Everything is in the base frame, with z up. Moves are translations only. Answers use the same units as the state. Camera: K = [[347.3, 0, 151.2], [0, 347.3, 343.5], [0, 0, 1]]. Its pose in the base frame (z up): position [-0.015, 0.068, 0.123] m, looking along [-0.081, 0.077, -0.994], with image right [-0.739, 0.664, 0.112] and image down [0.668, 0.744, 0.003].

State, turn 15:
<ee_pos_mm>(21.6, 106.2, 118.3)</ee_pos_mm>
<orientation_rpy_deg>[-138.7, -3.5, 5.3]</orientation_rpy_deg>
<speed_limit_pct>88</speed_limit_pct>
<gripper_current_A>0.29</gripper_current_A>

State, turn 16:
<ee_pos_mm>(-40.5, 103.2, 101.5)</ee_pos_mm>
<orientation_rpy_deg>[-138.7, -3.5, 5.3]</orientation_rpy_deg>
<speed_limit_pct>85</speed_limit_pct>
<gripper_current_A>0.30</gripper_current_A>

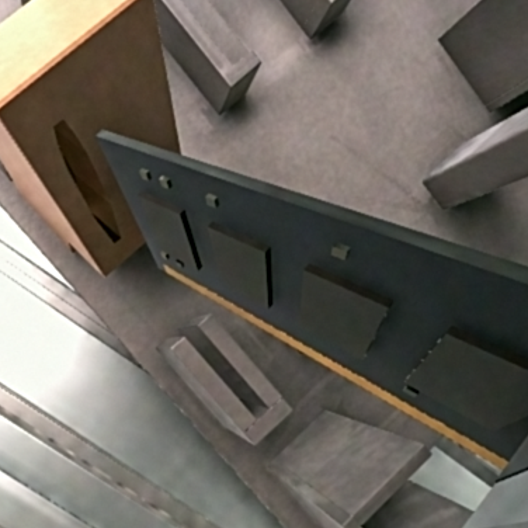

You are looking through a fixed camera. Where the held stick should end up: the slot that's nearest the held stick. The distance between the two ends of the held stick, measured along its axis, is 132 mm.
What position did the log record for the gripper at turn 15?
(21.6, 106.2, 118.3)
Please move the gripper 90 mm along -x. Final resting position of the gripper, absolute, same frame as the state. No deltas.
(-130.5, 103.2, 101.5)
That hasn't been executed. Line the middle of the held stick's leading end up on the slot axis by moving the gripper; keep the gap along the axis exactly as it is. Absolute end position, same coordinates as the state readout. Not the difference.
(-39.8, 105.4, 97.7)
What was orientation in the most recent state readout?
[-138.7, -3.5, 5.3]
